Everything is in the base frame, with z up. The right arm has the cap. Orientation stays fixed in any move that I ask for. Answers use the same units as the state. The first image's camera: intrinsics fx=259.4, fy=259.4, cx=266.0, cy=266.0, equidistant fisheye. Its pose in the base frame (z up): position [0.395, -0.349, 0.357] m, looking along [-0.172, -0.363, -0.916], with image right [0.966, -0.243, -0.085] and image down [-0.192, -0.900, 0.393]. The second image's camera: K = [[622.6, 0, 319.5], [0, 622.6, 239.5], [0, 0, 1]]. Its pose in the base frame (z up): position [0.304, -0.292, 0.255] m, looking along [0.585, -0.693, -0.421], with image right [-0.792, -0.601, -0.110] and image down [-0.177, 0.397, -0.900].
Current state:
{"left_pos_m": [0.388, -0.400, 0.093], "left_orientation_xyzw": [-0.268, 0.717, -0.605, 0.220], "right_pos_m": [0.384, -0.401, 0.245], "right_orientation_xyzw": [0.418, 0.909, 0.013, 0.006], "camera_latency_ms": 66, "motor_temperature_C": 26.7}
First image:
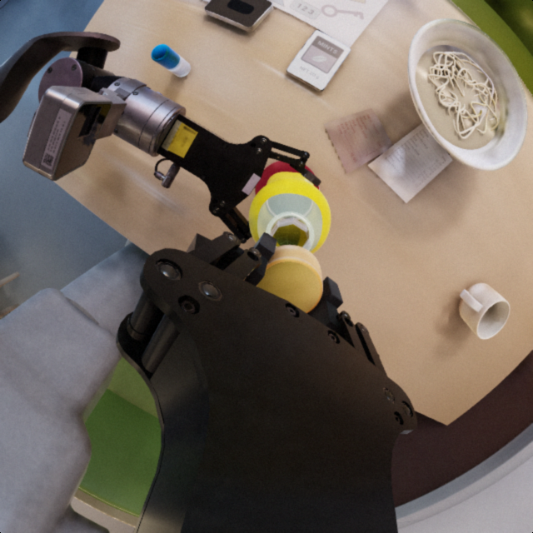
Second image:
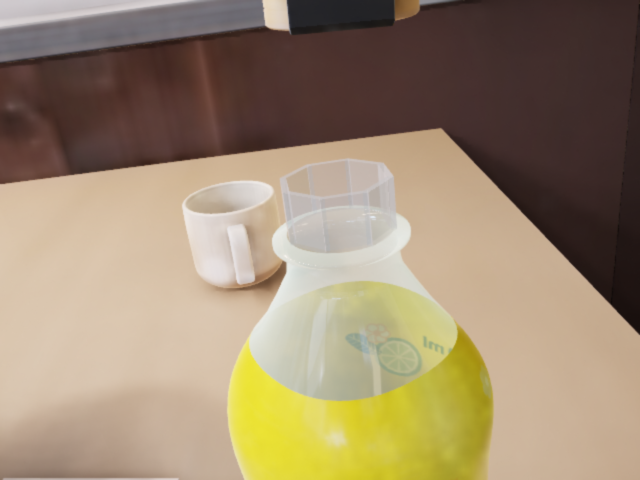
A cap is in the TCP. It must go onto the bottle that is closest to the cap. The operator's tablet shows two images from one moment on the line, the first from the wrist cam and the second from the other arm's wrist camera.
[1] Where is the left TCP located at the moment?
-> [0.388, -0.400, 0.093]
